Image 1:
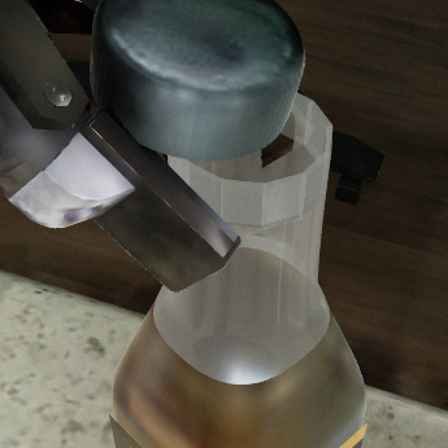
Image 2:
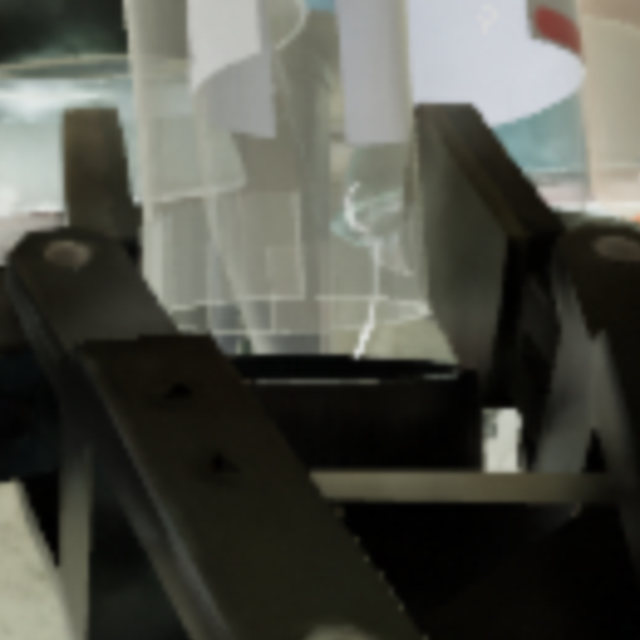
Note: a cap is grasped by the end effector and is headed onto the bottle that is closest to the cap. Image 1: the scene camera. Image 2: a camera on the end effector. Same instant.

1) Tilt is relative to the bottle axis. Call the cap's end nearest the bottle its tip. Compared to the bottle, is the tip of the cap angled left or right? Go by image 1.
Left.
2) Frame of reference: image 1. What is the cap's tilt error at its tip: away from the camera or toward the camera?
The tip is off by 5° away from the camera.
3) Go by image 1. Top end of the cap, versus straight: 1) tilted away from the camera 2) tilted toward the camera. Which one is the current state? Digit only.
2
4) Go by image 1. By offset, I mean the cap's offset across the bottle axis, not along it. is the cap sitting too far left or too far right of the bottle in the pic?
too far left
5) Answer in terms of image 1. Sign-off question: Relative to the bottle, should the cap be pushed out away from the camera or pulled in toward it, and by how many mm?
In toward the camera, 3.8 mm
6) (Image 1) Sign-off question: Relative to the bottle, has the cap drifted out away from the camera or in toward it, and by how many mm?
Out away from the camera, 3.8 mm
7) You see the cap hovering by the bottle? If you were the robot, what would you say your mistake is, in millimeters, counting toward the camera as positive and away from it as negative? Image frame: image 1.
-3.8 mm
